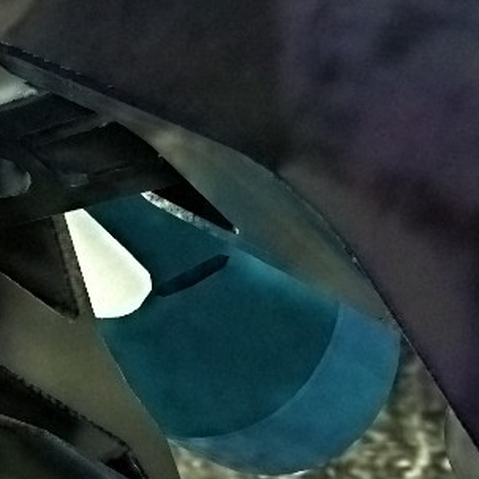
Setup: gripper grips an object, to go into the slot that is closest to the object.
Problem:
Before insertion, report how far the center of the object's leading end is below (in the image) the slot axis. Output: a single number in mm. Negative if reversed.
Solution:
+8
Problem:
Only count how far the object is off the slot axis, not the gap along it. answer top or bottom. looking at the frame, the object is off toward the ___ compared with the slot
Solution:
bottom
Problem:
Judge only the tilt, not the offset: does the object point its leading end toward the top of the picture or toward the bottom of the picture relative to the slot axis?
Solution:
down
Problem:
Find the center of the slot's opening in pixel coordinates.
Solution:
[192, 277]
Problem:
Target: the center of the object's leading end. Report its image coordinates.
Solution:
[130, 308]
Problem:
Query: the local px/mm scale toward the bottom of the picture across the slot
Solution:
6.2
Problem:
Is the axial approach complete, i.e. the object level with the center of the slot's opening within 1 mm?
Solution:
no
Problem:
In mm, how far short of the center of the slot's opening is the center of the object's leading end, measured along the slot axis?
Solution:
14 mm
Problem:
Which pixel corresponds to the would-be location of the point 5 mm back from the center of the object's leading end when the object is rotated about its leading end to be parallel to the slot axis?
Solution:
[113, 298]
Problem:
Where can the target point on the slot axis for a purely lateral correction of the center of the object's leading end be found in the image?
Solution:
[151, 247]
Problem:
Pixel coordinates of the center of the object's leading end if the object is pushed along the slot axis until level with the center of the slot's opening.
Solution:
[172, 335]
